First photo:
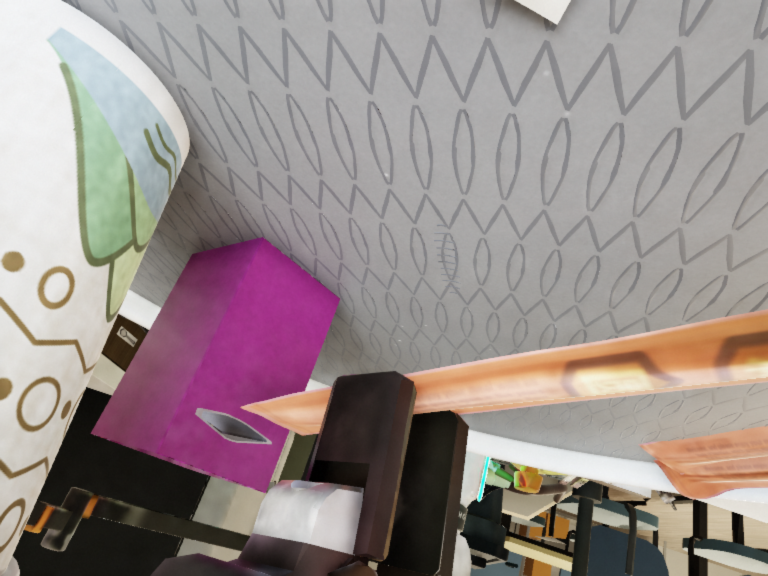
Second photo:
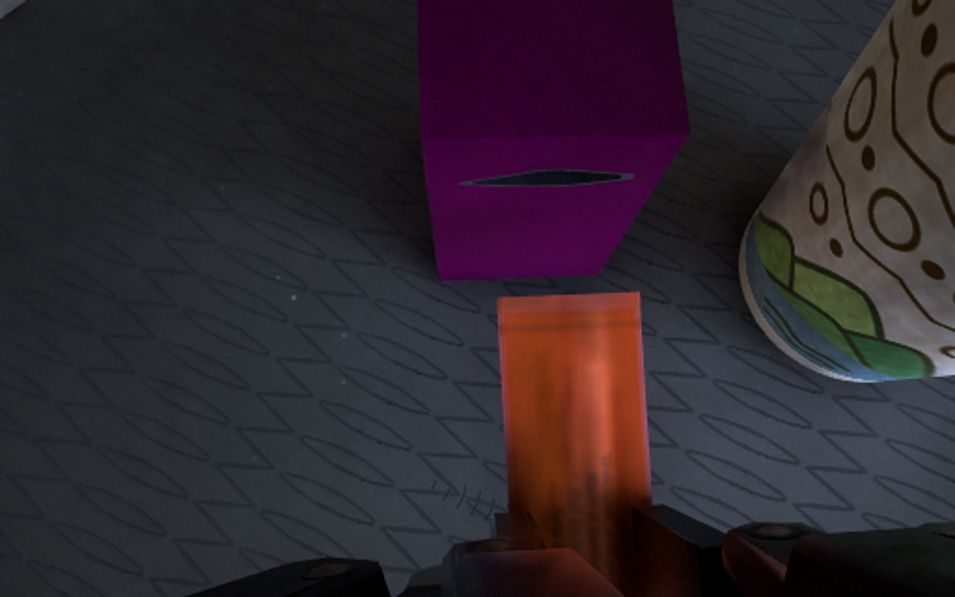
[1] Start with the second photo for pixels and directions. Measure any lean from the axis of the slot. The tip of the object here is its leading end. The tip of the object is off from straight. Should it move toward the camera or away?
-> away
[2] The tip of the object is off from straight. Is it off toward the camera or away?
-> toward
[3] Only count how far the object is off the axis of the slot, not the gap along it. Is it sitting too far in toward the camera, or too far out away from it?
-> Too far out away from it
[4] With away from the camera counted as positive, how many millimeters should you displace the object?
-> -4.5 mm
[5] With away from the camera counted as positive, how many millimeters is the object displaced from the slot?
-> 4.5 mm
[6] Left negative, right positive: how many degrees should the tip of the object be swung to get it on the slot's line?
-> -2°
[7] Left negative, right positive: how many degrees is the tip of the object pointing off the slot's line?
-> 2°
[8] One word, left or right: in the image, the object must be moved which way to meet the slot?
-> left
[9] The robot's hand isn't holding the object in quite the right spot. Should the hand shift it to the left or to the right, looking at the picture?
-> It should shift it to the left.
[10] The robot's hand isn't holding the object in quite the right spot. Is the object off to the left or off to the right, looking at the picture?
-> It's off to the right.
